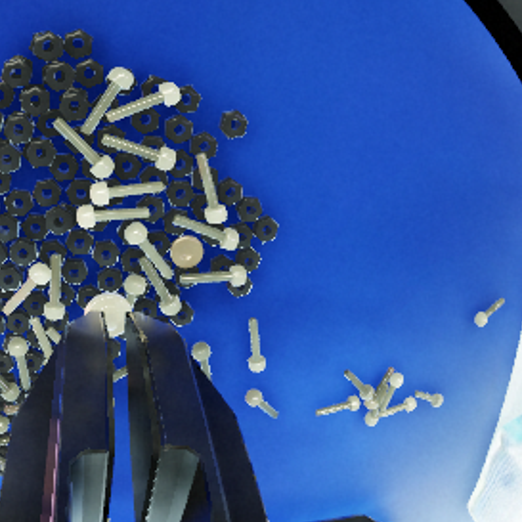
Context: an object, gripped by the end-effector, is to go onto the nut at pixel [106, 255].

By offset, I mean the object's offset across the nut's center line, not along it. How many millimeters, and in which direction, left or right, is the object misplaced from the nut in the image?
2 mm, left
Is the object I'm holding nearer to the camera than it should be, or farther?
It's farther than it should be.
